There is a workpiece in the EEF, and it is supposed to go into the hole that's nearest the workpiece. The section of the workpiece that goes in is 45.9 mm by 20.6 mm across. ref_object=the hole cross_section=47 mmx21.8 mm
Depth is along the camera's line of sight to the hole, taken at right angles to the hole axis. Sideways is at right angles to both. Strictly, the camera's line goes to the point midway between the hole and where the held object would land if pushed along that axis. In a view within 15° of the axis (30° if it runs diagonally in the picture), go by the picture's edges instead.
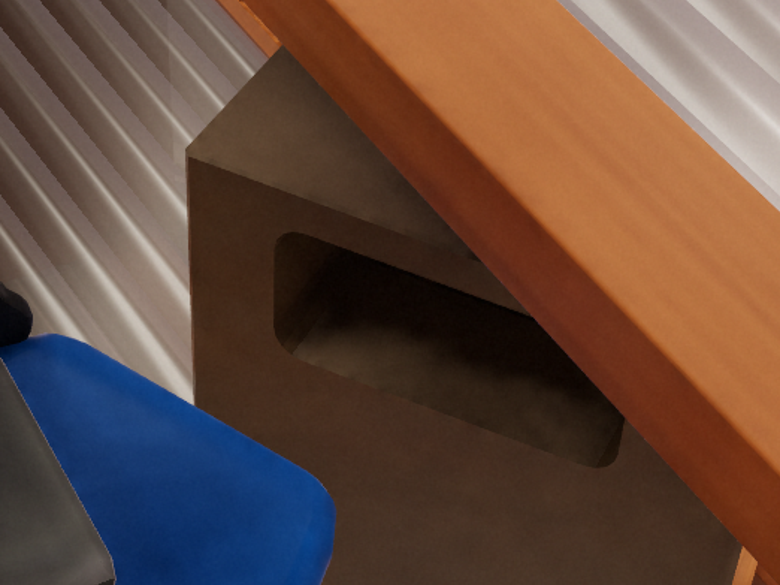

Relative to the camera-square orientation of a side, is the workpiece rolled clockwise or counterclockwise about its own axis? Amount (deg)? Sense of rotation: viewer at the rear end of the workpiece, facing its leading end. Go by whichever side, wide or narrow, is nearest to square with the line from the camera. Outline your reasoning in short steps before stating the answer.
Across its leading end, its midline runs from [37, 364] to [331, 534]
Square to the camera, that would run from [47, 340] to [317, 554]
So it's rolled about 14° counterclockwise
So: counterclockwise, 14°

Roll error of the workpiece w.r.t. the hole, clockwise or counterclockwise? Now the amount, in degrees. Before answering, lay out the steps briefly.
Across its leading end, its midline runs from [37, 364] to [331, 534]
Matched to the hole, that would run from [35, 388] to [336, 511]
So it's rolled about 13° clockwise
So: clockwise, 13°

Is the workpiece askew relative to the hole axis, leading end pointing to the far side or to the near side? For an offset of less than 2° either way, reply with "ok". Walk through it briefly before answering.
Leading end at [184, 449]
10 mm back along its center line: [133, 508]
If it were straight, that would be at [135, 512]
The difference has a component of 1.1 px to the near side
At about 5.29 px/mm, that's 1.1 / 5.29 = 0.2 mm
Its rear end leans asin(0.2 / 10) = 1° that way, so its leading end points to the far side
So: ok

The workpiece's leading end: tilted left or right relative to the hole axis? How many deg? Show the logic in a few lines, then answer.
Leading end at [184, 449]
10 mm back along its center line: [133, 508]
If it were straight, that would be at [135, 512]
The difference has a component of 3.9 px left
At about 9.74 px/mm, that's 3.9 / 9.74 = 0.4 mm
Its rear end leans asin(0.4 / 10) = 2° that way, so its leading end points right
So: right, 2°

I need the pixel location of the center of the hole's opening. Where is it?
[447, 352]

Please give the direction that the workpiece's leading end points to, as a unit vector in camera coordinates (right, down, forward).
[0.32, -0.61, 0.73]

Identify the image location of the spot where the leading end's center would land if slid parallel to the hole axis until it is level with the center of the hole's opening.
[328, 263]
